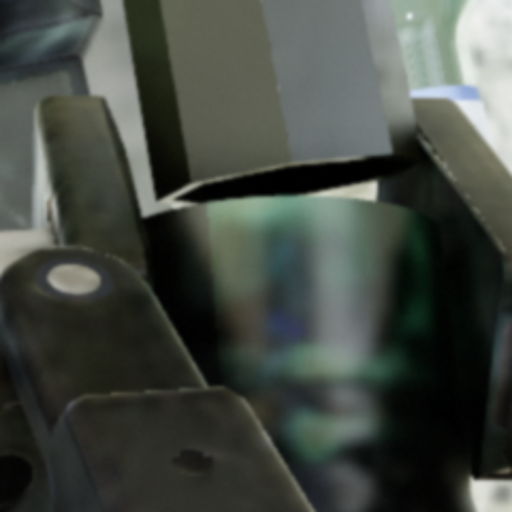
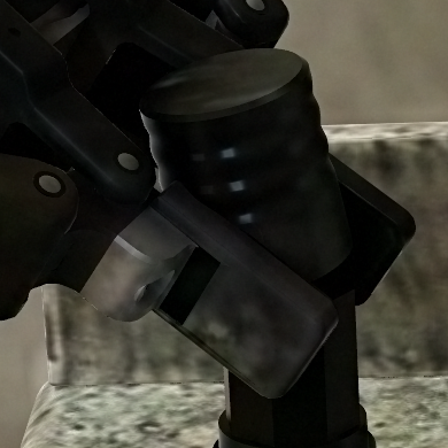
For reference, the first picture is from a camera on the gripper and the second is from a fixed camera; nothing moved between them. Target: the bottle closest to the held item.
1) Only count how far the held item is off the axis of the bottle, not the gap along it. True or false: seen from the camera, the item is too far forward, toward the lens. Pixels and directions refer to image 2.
True

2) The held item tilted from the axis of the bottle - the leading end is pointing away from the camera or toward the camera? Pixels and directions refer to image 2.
away

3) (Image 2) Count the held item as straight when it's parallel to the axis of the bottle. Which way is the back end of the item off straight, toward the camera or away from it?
Toward the camera, by 3°.

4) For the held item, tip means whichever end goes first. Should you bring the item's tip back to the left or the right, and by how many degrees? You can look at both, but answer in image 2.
The left, 11°

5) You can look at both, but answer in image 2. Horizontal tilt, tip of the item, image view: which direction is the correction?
Left

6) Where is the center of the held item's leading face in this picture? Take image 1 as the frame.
(271, 242)

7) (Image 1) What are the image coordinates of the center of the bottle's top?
(287, 182)

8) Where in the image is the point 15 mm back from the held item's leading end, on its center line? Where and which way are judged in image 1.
(285, 403)

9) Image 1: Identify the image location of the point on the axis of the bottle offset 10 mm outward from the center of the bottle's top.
(307, 286)

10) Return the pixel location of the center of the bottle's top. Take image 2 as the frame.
(285, 285)

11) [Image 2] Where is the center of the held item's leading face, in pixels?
(269, 260)

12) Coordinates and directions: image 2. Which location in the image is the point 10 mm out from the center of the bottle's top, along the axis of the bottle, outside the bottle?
(283, 233)

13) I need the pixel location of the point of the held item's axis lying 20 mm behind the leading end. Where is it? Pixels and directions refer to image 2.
(243, 160)

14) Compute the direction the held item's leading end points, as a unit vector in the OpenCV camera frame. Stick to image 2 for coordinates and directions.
[0.22, 0.90, 0.39]

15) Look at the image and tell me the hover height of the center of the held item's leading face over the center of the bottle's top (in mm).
6

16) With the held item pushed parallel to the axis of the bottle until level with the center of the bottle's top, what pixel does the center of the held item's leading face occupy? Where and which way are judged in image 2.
(271, 290)

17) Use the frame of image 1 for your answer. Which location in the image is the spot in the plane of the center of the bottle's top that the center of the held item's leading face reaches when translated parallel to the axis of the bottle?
(260, 184)
